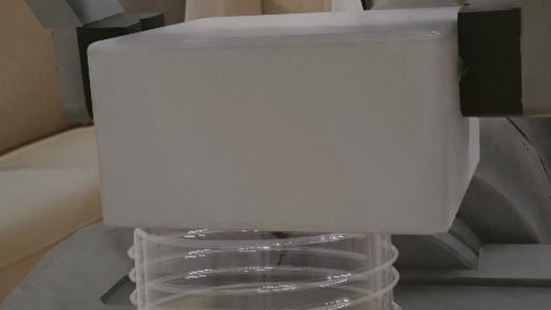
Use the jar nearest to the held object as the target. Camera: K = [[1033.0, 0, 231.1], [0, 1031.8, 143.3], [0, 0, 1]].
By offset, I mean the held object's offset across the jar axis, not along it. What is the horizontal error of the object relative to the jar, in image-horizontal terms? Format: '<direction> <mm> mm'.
right 8.2 mm

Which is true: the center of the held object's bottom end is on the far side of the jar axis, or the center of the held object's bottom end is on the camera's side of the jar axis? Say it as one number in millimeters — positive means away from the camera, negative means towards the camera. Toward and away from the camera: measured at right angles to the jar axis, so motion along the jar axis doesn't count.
9.7

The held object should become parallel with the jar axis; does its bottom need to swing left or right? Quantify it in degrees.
Left, 0.7°

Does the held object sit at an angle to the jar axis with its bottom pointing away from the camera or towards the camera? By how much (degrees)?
Away, 5.9°

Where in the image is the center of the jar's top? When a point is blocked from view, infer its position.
(261, 219)

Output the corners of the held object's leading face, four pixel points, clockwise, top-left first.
(98, 227), (211, 158), (481, 158), (448, 236)

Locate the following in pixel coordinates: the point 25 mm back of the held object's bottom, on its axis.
(300, 49)

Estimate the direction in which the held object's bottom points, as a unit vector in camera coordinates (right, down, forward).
[0.06, 0.98, 0.18]

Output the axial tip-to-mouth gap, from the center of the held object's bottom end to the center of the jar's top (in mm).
3.4 mm

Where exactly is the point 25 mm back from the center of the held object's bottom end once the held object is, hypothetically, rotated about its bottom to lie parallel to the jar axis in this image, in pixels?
(301, 48)

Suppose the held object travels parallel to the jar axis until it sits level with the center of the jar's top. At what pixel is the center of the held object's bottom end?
(308, 209)

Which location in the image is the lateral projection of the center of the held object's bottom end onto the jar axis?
(260, 199)

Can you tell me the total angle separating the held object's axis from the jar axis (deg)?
5.9°
